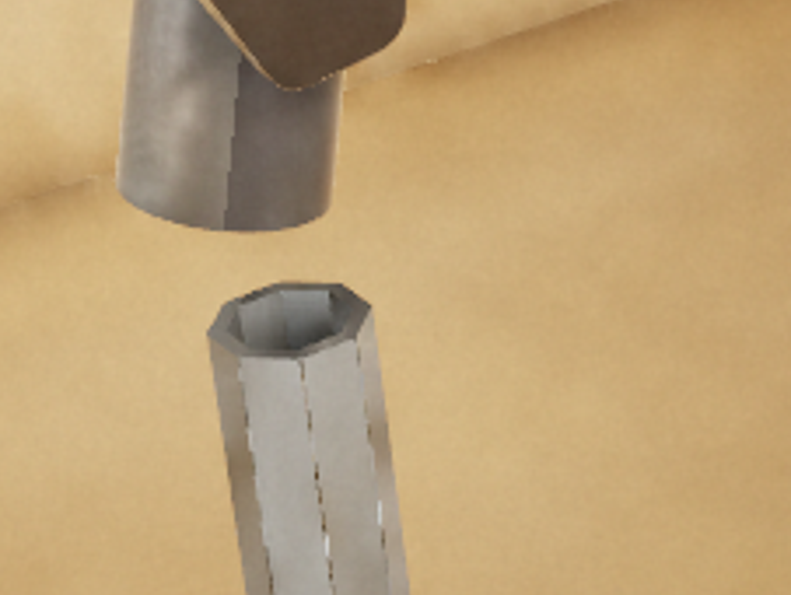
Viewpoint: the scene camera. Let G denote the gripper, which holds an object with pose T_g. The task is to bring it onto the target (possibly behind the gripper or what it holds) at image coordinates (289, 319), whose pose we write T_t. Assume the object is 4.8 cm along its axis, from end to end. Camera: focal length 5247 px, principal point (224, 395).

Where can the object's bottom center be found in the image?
(224, 189)
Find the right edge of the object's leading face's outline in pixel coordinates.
(332, 196)
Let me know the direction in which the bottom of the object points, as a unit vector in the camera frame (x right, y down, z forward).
[-0.09, 0.91, 0.41]
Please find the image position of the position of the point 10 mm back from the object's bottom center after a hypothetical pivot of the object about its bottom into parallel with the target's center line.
(207, 75)
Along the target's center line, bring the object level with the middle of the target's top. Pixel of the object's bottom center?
(236, 270)
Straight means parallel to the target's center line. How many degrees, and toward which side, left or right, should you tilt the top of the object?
13 degrees, left
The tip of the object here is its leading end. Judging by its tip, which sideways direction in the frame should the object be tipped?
Right
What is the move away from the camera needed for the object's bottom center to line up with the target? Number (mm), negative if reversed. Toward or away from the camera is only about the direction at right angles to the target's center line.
-9.3
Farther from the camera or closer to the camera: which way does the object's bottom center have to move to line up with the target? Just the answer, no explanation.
closer
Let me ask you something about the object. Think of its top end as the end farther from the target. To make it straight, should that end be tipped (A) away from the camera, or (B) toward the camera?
B
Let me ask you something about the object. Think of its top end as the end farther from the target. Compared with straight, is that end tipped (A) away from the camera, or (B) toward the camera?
A
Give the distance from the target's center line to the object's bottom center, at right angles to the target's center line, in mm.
10.0 mm
